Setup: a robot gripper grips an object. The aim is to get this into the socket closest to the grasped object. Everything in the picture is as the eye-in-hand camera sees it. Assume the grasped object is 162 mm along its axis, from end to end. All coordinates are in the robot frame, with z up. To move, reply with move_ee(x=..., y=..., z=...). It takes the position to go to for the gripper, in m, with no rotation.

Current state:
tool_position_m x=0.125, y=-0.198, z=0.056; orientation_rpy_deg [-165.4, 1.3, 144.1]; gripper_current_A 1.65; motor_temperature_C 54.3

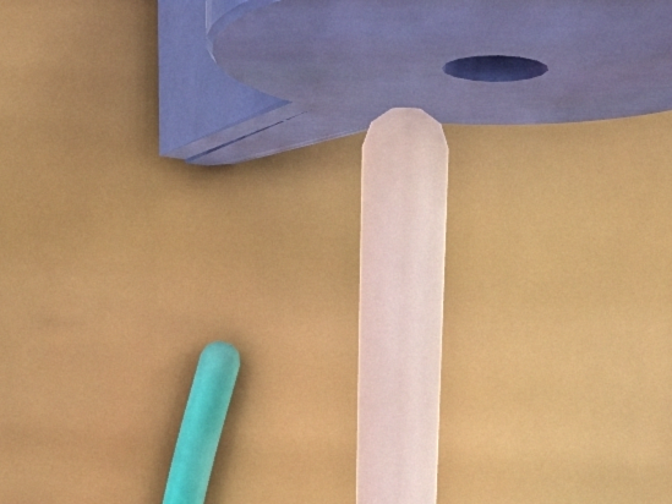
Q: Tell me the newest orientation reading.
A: [-165.4, 1.3, 144.1]
